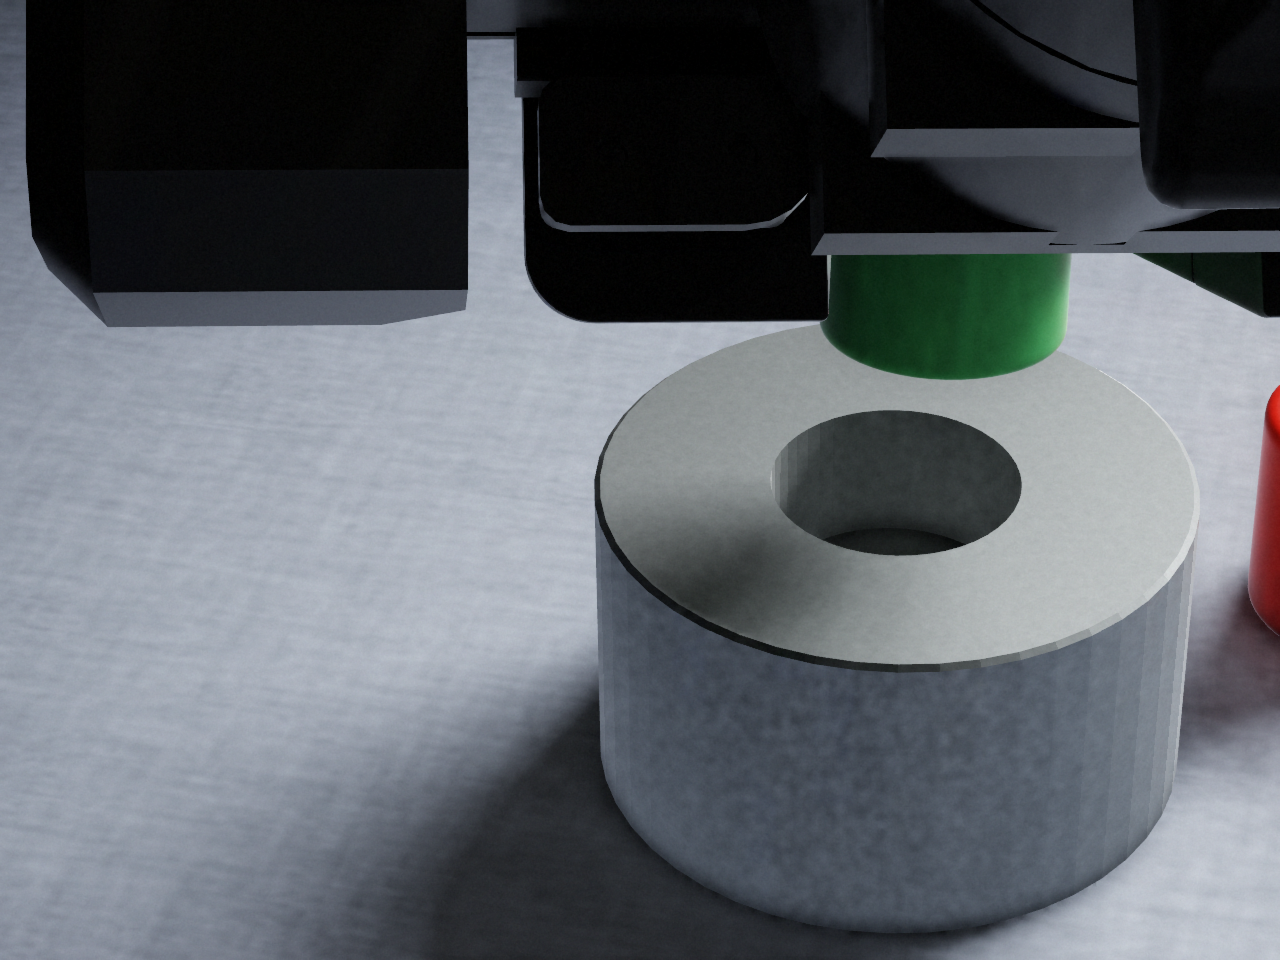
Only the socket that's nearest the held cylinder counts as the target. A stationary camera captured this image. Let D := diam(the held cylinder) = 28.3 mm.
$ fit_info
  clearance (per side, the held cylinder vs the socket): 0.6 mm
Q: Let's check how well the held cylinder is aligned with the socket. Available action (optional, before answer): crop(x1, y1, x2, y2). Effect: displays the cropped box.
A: crop(680, 130, 1200, 650)
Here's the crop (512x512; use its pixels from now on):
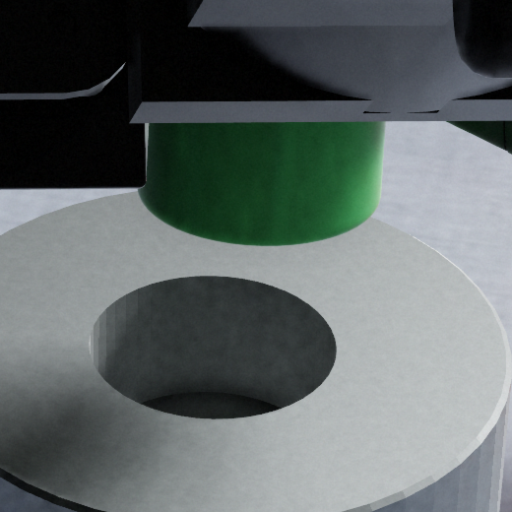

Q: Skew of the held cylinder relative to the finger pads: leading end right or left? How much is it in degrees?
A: Right, 1 degree

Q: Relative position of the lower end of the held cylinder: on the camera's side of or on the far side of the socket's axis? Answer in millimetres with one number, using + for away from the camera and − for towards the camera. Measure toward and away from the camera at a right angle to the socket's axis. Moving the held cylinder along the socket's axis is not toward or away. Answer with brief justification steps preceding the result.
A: Leading end at x=258, y=198, socket at x=212, y=345
Gap along the axis ≈ 20.2 mm
Pushed straight in, it lands at x=252, y=340
Its miss has a component of 6.8 px away from the camera
Scale that way ≈ 4.83 px/mm
Offset = 6.8 / 4.83 = 1.4 mm
Answer: +1.4

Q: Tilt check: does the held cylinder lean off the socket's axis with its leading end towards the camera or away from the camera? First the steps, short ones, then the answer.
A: If it were straight, the held cylinder would be seen about 57° from end-on
It's seen about 66° from end-on
Its back end leans 66 - 57 = 9° away from the camera, so its leading end points towards the camera
Answer: Towards
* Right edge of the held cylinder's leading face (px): x=380, y=203
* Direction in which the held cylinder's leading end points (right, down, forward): [-0.01, 0.89, 0.45]
